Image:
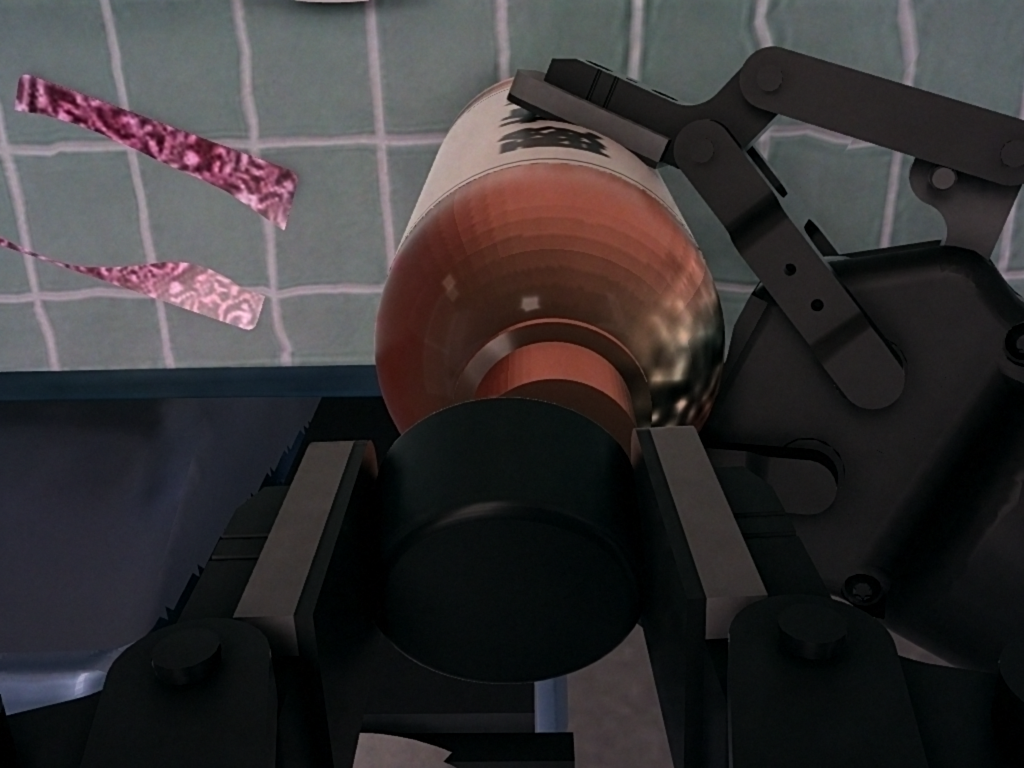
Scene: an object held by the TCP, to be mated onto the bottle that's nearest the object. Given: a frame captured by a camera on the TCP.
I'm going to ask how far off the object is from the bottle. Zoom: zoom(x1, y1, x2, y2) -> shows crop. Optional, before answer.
zoom(220, 190, 750, 720)
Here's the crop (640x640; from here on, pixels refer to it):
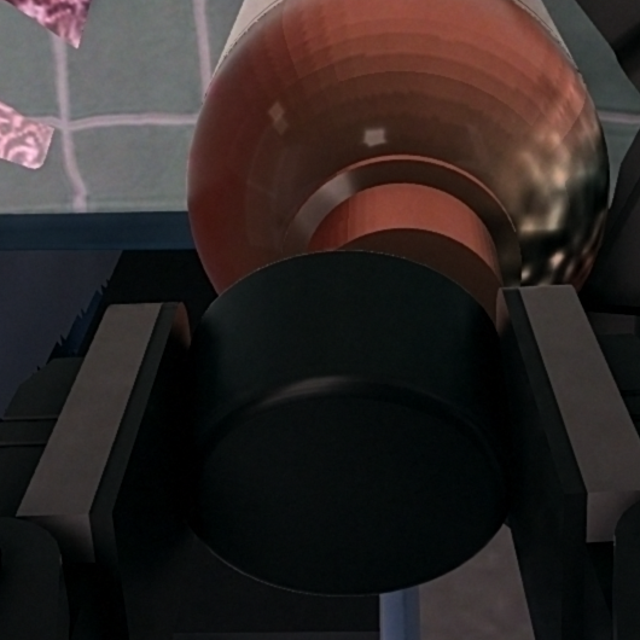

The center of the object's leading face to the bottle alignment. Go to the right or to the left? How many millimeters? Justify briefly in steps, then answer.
Leading end at [345, 369], bottle at [403, 325]
Gap along the axis ≈ 24.1 mm
Pushed straight on, it lands at [350, 264]
Its miss has a component of 53.0 px to the left
Scale that way ≈ 8.58 px/mm
Offset = 53.0 / 8.58 = 6.2 mm
Answer: right, 6.2 mm

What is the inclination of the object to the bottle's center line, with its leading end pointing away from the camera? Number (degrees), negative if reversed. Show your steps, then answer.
Leading end at [345, 369]
10 mm back along its center line: [346, 446]
If it were straight, that would be at [343, 424]
The difference has a component of 24.1 px further from the camera
At about 9.35 px/mm, that's 24.1 / 9.35 = 2.6 mm
Its back end leans asin(2.6 / 10) = 15° that way, so its leading end points nearer to the camera
Answer: -15

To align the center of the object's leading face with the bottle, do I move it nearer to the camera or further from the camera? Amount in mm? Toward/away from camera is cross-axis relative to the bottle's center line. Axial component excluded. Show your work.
Leading end at [345, 369], bottle at [403, 325]
Gap along the axis ≈ 24.1 mm
Pushed straight on, it lands at [350, 264]
Its miss has a component of 61.0 px nearer to the camera
Scale that way ≈ 7.69 px/mm
Offset = 61.0 / 7.69 = 7.9 mm
Answer: further, 7.9 mm

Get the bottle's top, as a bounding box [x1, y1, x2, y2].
[297, 227, 509, 416]

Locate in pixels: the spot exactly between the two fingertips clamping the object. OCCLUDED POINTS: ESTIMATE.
[345, 415]

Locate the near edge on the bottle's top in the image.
[404, 227]

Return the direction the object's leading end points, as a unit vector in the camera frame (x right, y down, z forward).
[-0.01, -0.62, 0.78]
